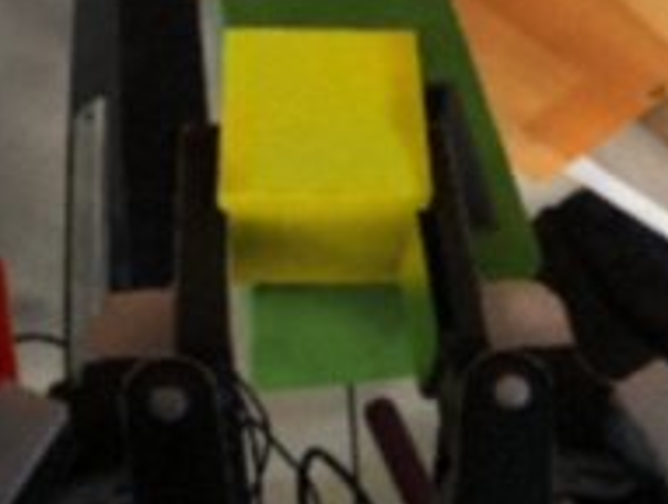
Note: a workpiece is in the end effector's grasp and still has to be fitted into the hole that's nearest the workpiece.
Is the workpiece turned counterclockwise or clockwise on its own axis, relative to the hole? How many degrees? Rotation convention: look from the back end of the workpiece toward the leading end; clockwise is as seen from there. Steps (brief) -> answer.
Across its leading end, its midline runs from (226, 204) to (399, 204)
Matched to the hole, that would run from (226, 212) to (398, 196)
So it's rolled about 6° clockwise
=> 6° clockwise
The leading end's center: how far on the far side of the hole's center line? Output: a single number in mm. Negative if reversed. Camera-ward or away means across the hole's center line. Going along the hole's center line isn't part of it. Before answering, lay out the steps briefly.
Leading end at (313, 205), hole at (378, 159)
Gap along the axis ≈ 4.5 mm
Pushed straight in, it lands at (312, 220)
Its miss has a component of 69.6 px towards the camera
Scale that way ≈ 4.46 px/mm
Offset = 69.6 / 4.46 = 15.6 mm
=> -15.6
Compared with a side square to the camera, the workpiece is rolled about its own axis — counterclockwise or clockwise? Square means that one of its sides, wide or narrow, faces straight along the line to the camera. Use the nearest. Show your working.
Across its leading end, its midline runs from (226, 204) to (399, 204)
Square to the camera, that would run from (227, 196) to (400, 213)
So it's rolled about 6° counterclockwise
=> Counterclockwise
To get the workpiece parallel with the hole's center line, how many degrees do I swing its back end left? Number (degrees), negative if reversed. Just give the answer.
1
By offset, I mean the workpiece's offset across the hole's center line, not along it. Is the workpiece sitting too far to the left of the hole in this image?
Yes
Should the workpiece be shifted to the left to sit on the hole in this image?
No
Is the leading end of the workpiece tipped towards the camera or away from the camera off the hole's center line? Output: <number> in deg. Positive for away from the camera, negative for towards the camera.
9
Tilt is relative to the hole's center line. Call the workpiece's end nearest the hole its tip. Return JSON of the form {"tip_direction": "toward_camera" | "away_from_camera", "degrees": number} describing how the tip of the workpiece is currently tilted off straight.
{"tip_direction": "away_from_camera", "degrees": 9}
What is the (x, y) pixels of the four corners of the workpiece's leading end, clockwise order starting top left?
(228, 131), (394, 132), (406, 283), (224, 283)
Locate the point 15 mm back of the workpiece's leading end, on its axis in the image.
(318, 159)
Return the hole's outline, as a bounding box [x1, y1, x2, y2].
[274, 85, 491, 243]
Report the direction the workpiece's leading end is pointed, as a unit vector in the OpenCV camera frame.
[-0.06, 0.62, 0.78]
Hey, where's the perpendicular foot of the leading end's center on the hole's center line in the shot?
(380, 142)
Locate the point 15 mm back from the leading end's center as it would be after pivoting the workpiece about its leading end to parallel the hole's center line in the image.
(318, 147)
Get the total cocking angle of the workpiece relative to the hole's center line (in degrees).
9
